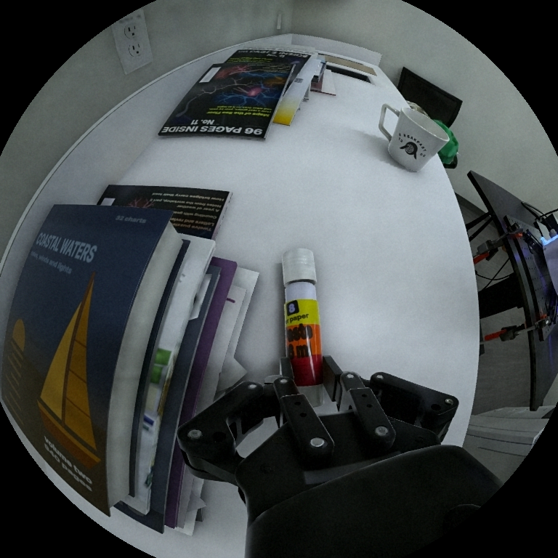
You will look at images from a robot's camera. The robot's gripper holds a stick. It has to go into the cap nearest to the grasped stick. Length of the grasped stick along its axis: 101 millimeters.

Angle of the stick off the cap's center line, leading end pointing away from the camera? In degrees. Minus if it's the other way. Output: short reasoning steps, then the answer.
If it were straight, the stick would be seen about 73° from end-on
It's seen about 70° from end-on
Its back end leans 73 - 70 = 3° closer to the camera, so its leading end points farther from the camera
So: 3
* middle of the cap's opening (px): [300, 284]
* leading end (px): [300, 286]
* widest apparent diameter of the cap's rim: 31 px
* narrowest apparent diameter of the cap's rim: 9 px
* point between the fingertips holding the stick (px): [304, 367]
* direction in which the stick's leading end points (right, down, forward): [-0.03, -0.92, 0.39]
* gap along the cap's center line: 1.3 mm
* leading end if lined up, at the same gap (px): [300, 286]
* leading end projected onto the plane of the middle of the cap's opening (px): [299, 285]
